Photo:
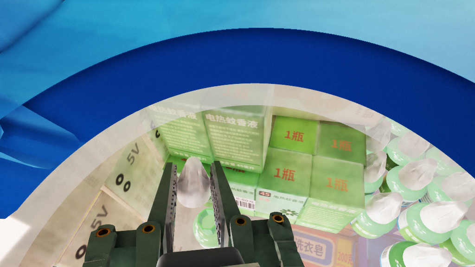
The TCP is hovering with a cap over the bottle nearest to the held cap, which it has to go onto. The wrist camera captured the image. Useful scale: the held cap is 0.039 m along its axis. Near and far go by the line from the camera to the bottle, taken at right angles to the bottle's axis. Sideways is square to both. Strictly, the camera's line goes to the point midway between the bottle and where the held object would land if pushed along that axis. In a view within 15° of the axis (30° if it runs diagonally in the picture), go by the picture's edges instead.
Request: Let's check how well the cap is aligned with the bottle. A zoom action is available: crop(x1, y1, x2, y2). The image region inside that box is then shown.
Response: crop(130, 120, 260, 250)
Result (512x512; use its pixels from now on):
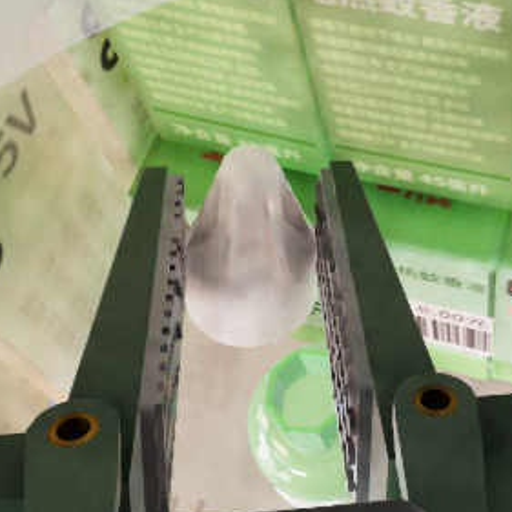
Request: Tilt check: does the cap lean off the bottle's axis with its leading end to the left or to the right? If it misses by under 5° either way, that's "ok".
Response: left
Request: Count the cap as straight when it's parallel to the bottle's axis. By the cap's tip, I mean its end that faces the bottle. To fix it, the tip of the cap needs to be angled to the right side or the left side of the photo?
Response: It needs to be angled to the right side.
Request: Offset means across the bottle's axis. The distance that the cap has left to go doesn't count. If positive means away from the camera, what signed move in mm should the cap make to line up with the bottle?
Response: -8.1 mm
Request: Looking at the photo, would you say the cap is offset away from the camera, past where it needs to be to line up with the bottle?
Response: Yes
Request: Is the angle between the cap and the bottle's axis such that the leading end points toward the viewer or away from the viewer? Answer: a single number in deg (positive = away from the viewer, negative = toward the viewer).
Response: -9
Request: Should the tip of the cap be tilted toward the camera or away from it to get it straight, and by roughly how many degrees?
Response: Away from the camera, 9°
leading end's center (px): (251, 291)
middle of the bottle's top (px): (308, 390)
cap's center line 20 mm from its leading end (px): (250, 229)
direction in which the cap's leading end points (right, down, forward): [-0.10, 0.76, 0.64]
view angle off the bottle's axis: 18°
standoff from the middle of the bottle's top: 50.1 mm
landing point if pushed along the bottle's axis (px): (289, 364)
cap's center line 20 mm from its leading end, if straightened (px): (231, 253)
